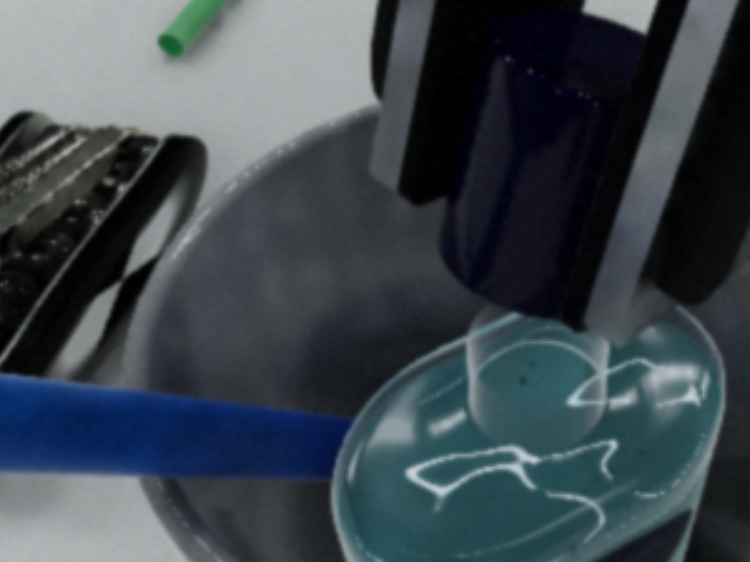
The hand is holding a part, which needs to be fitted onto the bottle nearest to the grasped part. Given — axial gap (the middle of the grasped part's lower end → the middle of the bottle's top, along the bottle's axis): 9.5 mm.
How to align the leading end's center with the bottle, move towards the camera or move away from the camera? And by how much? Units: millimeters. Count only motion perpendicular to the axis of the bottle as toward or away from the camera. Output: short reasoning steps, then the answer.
Leading end at (534, 259), bottle at (535, 393)
Gap along the axis ≈ 9.5 mm
Pushed straight on, it lands at (534, 312)
Its miss has a component of 81.0 px away from the camera
Scale that way ≈ 6.75 px/mm
Offset = 81.0 / 6.75 = 12.0 mm
Answer: 12.0 mm towards
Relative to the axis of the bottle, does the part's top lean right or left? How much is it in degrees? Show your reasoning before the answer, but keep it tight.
Leading end at (534, 259)
20 mm back along its center line: (582, 107)
If it were straight, that would be at (534, 123)
The difference has a component of 49.0 px right
At about 9.77 px/mm, that's 49.0 / 9.77 = 5.0 mm
Its top leans asin(5.0 / 20) = 14° that way, so its leading end points left
Answer: 14° right
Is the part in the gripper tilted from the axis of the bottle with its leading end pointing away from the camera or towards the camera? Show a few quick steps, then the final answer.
If it were straight, the part would be seen about 43° from end-on
It's seen about 56° from end-on
Its top leans 56 - 43 = 13° away from the camera, so its leading end points towards the camera
Answer: towards
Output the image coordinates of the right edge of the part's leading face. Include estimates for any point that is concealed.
(627, 277)
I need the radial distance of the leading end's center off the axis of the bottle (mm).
12.0
